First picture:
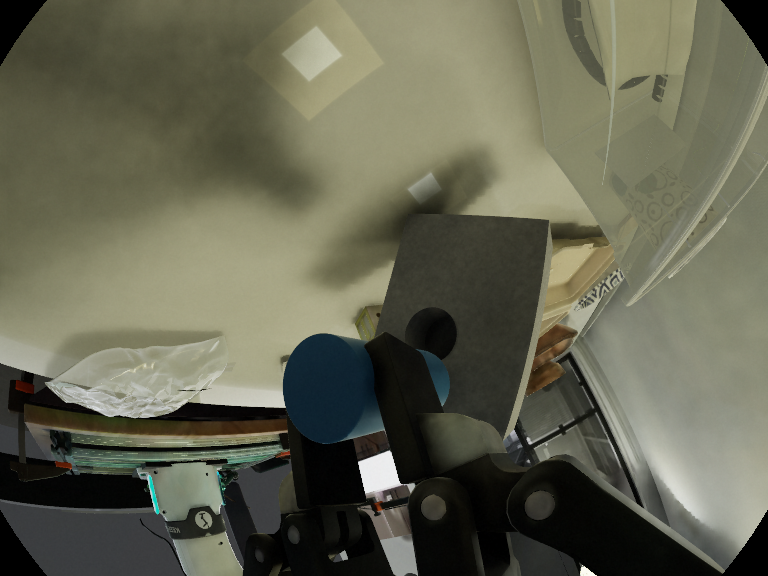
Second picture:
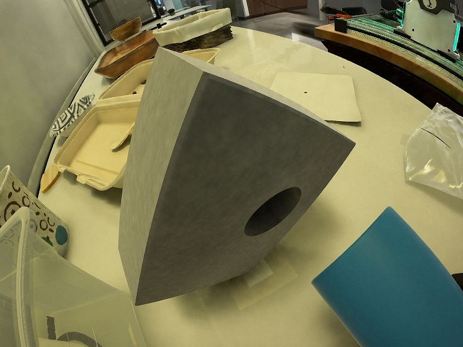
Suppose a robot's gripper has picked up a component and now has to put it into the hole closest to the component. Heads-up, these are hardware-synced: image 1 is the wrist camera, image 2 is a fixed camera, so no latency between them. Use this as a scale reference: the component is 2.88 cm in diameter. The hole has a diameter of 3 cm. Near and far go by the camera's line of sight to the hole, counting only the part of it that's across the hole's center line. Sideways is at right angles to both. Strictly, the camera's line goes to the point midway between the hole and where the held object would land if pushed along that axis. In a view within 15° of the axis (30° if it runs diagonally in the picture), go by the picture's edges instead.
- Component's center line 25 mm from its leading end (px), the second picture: [405, 310]
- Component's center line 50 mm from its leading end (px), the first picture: [340, 388]
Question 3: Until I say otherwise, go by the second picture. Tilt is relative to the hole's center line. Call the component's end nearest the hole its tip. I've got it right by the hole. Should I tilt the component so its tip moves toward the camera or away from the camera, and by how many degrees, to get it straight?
Tip toward the camera, 1.9°
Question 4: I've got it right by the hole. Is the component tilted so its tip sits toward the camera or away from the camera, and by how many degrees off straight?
Tip away from the camera, 1.9°
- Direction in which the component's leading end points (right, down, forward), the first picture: [0.52, 0.24, 0.82]
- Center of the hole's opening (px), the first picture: [429, 334]
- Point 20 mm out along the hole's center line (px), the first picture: [412, 329]
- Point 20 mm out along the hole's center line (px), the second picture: [303, 249]
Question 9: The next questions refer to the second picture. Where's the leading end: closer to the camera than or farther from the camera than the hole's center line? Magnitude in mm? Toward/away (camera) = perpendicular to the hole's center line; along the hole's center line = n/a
Closer, 23.9 mm
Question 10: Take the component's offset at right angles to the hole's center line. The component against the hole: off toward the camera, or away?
toward the camera
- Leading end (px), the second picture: [351, 245]
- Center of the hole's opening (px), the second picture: [274, 213]
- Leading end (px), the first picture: [417, 384]
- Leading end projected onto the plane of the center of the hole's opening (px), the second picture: [281, 171]
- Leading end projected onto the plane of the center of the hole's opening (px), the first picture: [444, 383]
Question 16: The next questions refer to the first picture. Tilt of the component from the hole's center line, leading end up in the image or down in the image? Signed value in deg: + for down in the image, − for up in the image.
-1.4
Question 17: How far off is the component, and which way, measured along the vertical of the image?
23.6 mm toward the bottom
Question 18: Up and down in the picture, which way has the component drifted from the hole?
Down
